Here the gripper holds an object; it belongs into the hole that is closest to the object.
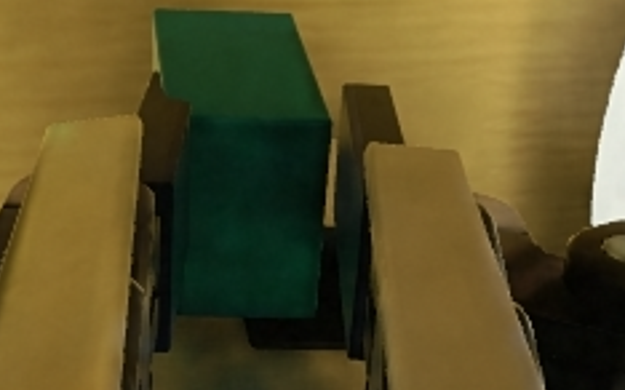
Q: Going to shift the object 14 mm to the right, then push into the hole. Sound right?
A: No. Tilt the object's tail end 9.7° away from the viewer, pivoting on its leading end. Then make that move, and push it straight in.
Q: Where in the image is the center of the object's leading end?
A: [228, 249]
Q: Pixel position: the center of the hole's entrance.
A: [315, 281]
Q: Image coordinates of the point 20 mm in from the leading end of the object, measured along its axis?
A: [228, 144]
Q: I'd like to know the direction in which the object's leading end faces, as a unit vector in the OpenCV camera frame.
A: [-0.04, 0.87, 0.49]
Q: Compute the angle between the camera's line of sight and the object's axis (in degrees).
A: 49.2°
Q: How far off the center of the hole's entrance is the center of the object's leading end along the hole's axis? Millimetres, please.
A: 5 mm
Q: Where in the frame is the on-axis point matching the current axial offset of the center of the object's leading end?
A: [316, 251]
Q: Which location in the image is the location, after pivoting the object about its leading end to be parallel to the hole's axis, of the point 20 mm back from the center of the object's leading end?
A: [231, 133]
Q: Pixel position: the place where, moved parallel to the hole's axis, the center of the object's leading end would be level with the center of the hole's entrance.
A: [228, 279]
